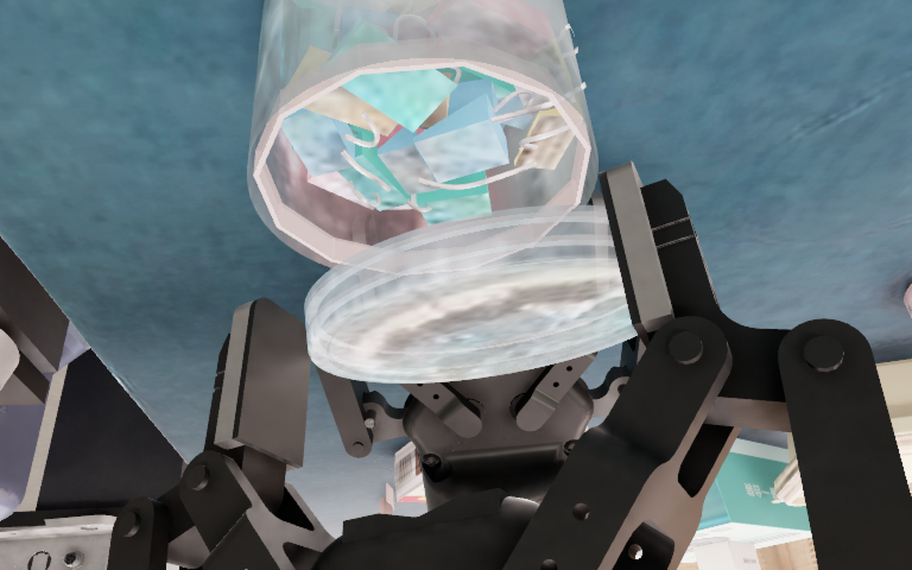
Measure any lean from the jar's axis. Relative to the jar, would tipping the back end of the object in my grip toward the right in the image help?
No
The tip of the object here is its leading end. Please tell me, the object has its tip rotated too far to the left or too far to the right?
Too far to the left.
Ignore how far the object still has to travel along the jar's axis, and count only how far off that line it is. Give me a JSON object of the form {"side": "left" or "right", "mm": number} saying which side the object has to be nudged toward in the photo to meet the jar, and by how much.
{"side": "left", "mm": 16}
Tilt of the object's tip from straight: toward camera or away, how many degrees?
Toward, 10°
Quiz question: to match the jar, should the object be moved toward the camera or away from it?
Toward it
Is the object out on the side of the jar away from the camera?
Yes
